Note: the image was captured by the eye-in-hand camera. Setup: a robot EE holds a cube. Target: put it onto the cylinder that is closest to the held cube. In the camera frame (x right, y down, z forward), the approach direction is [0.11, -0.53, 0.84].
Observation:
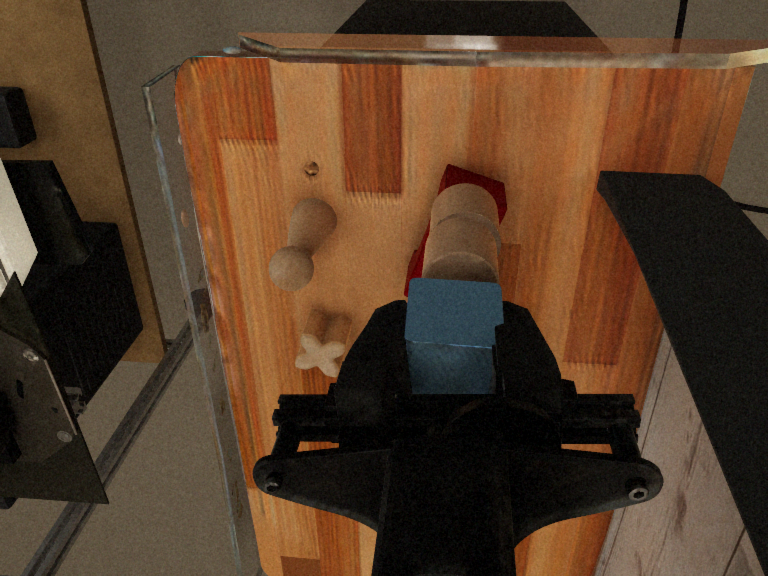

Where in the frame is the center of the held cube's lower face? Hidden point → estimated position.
[451, 310]
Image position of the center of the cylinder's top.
[459, 286]
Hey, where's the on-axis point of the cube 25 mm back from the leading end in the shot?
[450, 366]
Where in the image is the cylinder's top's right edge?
[499, 288]
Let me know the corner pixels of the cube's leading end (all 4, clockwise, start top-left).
[410, 276], [500, 282], [489, 341], [406, 335]
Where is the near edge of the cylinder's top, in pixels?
[461, 252]
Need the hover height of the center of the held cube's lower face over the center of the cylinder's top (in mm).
16 mm
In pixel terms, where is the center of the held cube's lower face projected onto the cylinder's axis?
[459, 310]
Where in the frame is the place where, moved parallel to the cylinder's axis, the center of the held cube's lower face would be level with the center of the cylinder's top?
[452, 286]
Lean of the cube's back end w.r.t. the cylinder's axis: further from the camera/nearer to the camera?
Further
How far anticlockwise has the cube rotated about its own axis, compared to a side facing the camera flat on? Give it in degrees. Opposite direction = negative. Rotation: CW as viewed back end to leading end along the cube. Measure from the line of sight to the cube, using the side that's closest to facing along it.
-4
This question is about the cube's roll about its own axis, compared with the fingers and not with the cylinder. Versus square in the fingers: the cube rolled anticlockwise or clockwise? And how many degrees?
Clockwise, 7°
